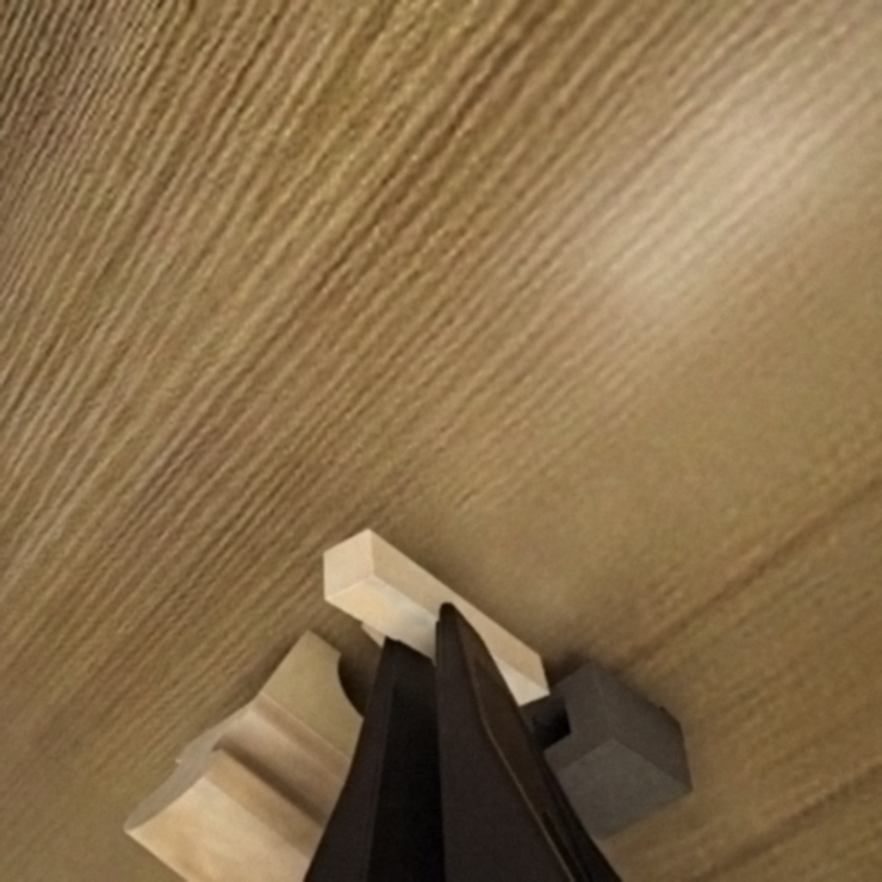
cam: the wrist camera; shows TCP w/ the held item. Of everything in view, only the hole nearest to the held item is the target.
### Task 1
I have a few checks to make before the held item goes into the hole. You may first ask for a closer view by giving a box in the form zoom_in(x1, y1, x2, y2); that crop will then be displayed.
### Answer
zoom_in(430, 610, 610, 790)
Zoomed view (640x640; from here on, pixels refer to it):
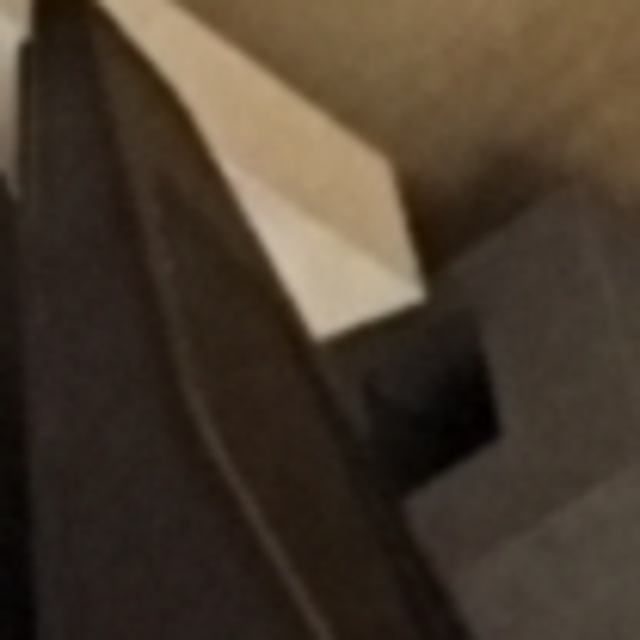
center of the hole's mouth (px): (428, 405)
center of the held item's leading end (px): (342, 253)
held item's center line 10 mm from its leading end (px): (274, 209)
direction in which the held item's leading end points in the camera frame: [0.52, 0.54, 0.67]
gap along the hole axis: 10.9 mm
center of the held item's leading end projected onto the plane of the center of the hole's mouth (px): (451, 325)
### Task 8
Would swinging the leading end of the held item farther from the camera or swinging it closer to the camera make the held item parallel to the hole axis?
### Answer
closer
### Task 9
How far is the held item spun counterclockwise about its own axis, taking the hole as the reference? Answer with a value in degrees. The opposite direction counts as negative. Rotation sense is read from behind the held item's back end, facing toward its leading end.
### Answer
-5
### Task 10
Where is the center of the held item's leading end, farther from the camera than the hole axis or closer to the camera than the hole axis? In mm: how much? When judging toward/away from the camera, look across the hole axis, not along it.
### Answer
farther, 1.6 mm
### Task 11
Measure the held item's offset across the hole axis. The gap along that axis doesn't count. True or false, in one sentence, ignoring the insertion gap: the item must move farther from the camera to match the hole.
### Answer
False, it must not move farther from the camera.
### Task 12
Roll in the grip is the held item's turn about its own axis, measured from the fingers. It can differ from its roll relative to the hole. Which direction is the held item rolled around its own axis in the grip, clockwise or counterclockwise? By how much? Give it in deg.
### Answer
clockwise, 1 degree
